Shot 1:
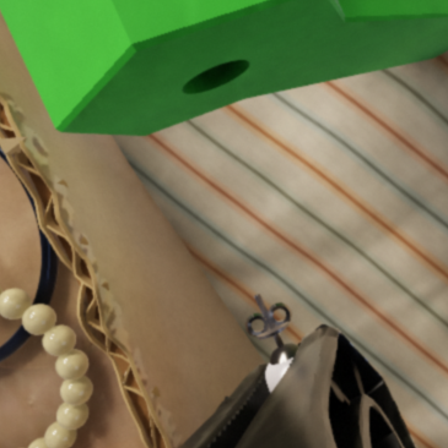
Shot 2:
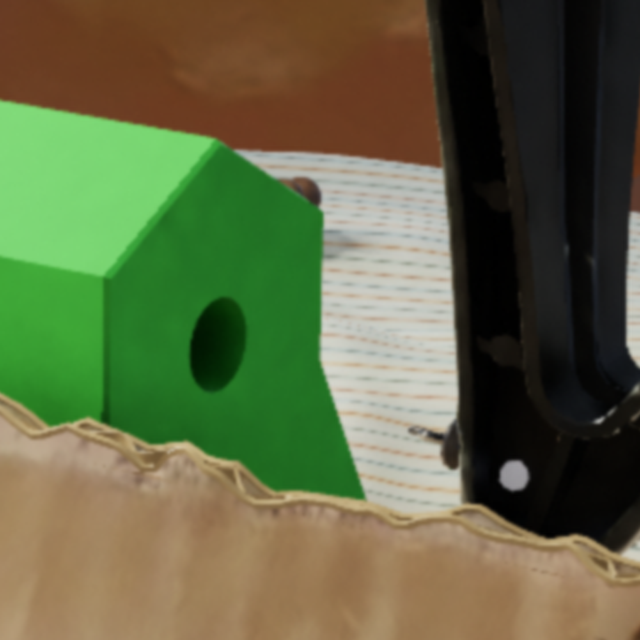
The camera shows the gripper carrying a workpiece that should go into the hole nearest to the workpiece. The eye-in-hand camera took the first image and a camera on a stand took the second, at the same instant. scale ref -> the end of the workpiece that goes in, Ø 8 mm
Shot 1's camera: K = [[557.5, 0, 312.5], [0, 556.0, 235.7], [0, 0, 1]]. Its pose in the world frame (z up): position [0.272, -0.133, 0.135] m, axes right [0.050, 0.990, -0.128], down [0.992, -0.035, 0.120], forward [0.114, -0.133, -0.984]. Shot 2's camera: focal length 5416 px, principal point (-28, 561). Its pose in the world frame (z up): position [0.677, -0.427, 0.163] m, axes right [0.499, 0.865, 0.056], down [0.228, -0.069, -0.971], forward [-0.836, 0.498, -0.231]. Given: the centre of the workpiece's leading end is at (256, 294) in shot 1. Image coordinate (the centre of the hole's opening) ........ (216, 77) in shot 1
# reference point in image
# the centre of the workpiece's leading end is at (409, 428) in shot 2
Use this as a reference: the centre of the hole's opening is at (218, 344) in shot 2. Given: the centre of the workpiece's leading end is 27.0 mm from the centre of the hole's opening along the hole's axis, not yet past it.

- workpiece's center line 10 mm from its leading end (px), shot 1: (287, 359)
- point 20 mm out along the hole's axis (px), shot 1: (282, 225)
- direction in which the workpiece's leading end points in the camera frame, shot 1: [-0.41, -0.90, -0.13]
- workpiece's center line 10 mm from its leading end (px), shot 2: (501, 456)
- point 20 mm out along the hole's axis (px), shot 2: (394, 380)
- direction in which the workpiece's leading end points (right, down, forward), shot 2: [-0.77, -0.26, 0.58]
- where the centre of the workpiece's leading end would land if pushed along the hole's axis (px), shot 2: (168, 378)
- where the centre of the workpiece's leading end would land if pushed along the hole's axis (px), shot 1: (170, 105)
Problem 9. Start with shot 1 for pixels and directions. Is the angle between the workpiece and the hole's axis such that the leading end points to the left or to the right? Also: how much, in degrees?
left, 1°
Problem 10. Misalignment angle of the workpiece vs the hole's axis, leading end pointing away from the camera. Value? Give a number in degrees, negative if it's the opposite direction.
-4
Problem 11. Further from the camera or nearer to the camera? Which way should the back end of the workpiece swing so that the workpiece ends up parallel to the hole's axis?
nearer
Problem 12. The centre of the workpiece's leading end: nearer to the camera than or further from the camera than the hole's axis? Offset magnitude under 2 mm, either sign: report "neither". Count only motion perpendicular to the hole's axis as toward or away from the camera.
further
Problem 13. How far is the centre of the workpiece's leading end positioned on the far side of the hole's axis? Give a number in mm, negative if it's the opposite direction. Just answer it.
4.1
